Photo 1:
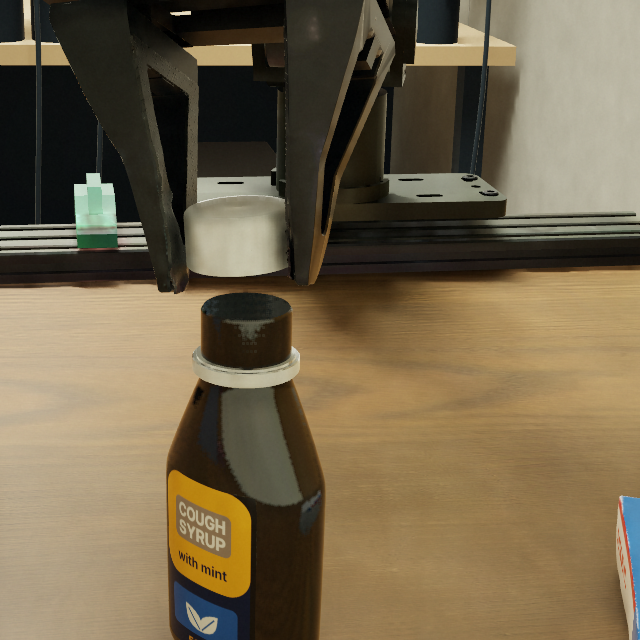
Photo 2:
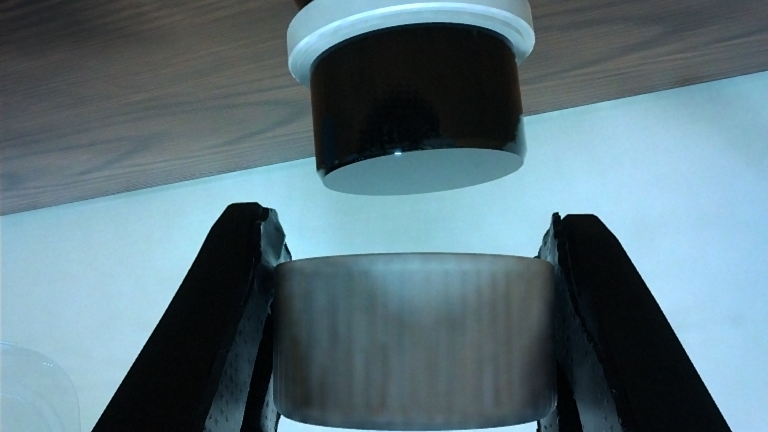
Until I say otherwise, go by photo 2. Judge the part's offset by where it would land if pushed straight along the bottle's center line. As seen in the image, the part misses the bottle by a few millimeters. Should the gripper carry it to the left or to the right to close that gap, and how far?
To the right, 2.2 mm
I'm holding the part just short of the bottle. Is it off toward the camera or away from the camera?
It's off toward the camera.
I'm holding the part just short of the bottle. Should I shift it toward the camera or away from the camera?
I should shift it away from the camera.
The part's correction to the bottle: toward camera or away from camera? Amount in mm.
Away from camera, 4.4 mm.
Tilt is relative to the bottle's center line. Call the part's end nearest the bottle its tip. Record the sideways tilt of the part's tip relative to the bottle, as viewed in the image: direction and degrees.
Right, 4.7°
